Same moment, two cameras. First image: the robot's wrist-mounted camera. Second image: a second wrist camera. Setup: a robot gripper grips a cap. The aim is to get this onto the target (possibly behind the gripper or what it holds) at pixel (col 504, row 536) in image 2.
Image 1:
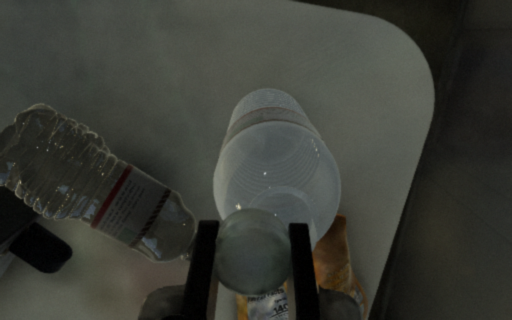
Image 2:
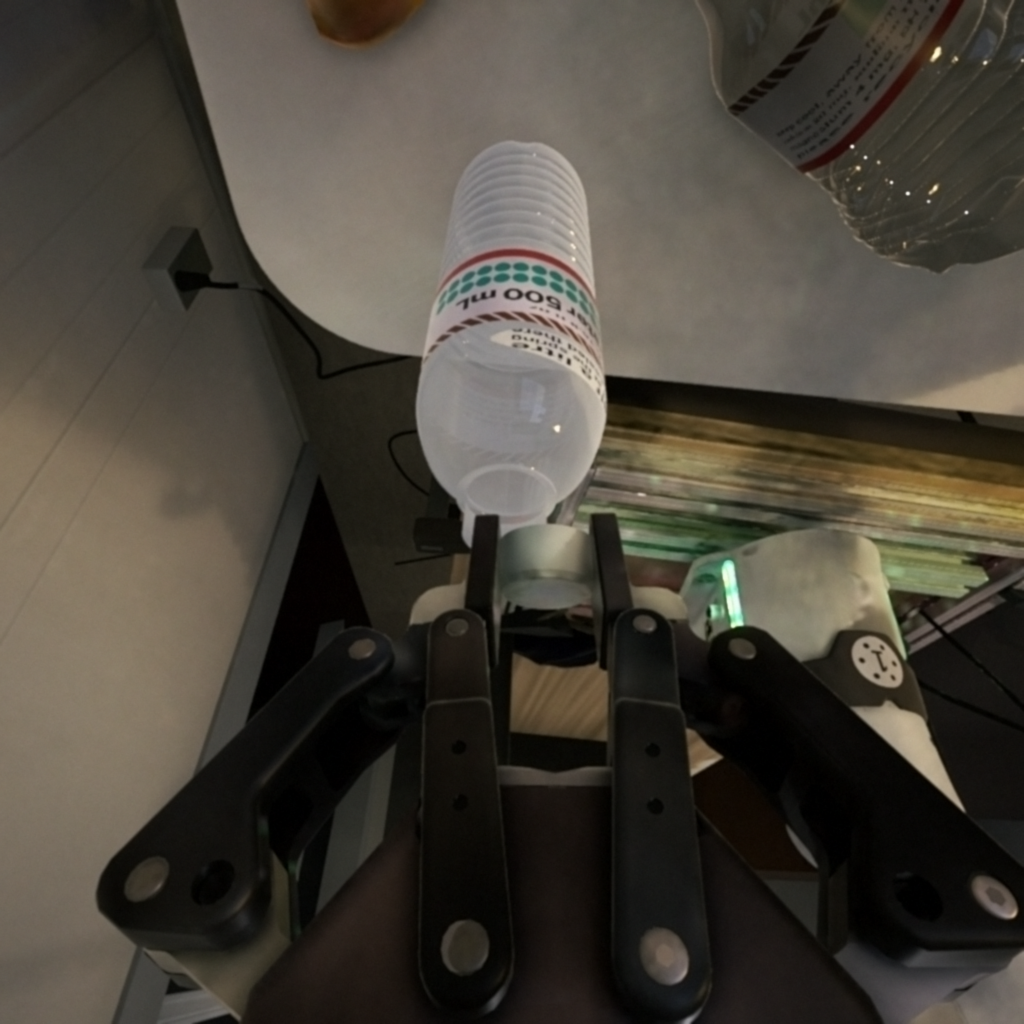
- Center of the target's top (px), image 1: (284, 238)
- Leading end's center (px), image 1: (252, 243)
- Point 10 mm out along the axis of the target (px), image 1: (286, 253)
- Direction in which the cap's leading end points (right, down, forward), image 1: [-0.02, -0.18, 0.98]
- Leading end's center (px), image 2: (547, 546)
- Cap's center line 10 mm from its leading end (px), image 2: (546, 579)
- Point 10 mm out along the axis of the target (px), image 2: (503, 566)
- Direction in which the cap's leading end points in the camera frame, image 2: [0.03, -0.88, 0.48]
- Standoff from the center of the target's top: 4 mm
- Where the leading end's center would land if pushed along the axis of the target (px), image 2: (546, 535)
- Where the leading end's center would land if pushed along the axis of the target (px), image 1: (252, 238)

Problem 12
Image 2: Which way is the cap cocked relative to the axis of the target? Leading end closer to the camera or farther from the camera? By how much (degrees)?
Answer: 8° closer

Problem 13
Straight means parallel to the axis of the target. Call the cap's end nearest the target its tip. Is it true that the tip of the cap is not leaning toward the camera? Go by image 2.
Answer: No

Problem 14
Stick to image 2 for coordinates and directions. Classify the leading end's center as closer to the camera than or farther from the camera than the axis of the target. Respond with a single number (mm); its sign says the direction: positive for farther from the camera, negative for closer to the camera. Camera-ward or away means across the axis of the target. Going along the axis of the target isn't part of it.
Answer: -1

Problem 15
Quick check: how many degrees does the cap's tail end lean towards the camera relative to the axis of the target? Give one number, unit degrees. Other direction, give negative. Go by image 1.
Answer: +8

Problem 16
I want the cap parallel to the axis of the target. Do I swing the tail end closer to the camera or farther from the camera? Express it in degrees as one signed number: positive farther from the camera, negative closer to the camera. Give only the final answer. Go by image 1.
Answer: +8

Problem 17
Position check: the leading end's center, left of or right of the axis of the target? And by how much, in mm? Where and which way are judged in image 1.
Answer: 12 mm left

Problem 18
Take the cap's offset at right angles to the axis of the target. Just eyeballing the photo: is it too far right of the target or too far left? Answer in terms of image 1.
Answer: It's too far left.
